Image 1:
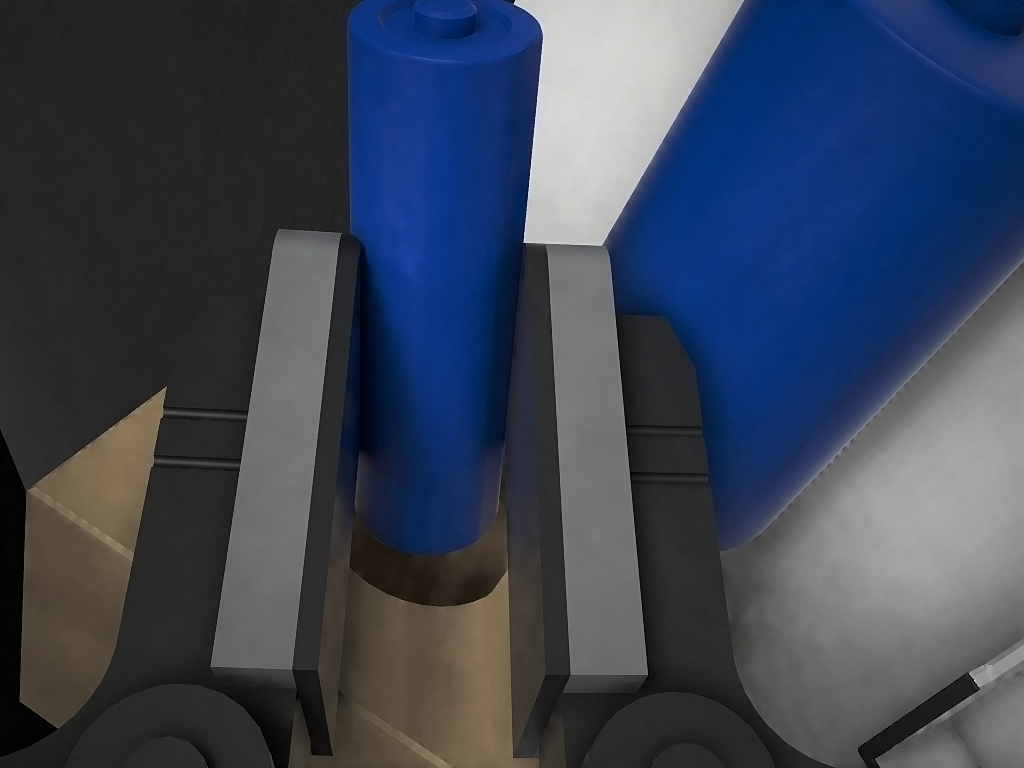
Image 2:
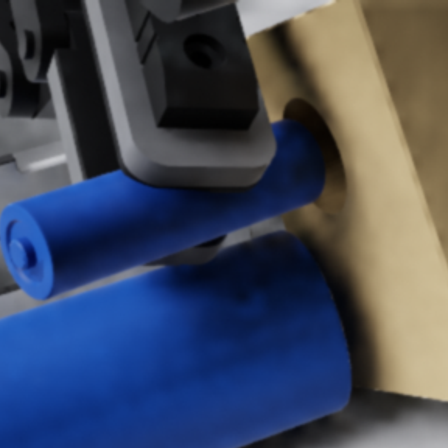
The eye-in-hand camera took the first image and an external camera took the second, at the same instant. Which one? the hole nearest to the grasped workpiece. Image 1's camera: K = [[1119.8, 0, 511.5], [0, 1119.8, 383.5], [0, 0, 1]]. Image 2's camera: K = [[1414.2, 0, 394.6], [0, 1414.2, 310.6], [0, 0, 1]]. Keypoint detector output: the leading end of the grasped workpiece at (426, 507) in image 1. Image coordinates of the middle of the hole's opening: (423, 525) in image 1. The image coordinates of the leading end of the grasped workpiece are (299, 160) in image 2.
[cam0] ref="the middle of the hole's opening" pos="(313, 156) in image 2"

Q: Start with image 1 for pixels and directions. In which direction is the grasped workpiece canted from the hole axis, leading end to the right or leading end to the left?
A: Right
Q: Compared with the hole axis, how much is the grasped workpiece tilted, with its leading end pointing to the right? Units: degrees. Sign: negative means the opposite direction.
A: 14
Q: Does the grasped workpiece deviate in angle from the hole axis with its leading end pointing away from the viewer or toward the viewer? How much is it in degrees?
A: 1 degree toward
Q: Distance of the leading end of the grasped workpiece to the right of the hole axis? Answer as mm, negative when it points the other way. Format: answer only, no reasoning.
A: -0.4
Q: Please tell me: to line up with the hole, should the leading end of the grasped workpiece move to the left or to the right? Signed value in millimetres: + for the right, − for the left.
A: 0.4
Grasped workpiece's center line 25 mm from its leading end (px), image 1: (434, 301)
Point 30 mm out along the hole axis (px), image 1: (511, 304)
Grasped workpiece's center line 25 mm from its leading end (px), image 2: (171, 204)
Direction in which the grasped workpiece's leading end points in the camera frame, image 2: [0.72, -0.32, 0.62]
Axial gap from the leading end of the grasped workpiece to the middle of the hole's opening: 2.8 mm
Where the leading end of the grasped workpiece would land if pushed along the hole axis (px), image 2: (313, 155)
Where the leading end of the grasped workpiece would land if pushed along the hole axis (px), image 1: (419, 524)
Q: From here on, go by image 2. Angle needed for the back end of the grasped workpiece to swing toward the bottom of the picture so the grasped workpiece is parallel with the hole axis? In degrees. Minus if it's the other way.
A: 2
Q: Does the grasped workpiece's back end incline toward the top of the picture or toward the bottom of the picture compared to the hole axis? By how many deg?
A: 2 degrees up
